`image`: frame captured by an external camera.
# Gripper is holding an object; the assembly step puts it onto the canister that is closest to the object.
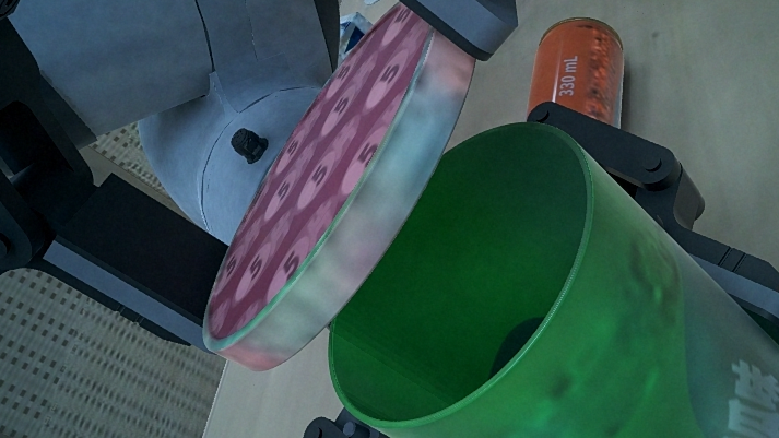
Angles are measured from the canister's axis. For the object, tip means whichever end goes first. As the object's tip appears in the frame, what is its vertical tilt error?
Tip tilted up
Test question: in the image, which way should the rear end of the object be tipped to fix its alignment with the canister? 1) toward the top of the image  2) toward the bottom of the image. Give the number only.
1
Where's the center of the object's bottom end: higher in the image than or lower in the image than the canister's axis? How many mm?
0.4 mm higher
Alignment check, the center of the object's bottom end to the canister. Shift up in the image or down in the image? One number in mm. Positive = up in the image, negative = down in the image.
-0.4
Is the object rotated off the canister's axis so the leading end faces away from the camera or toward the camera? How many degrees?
10 degrees toward
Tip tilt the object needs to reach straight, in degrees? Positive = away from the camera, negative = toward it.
+10°
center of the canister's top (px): (443, 260)
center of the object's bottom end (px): (349, 184)
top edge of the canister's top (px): (549, 122)
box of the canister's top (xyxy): [325, 120, 592, 426]
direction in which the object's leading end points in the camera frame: [0.80, 0.50, 0.33]
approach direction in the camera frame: [0.68, 0.55, 0.49]
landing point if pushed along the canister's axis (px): (443, 257)
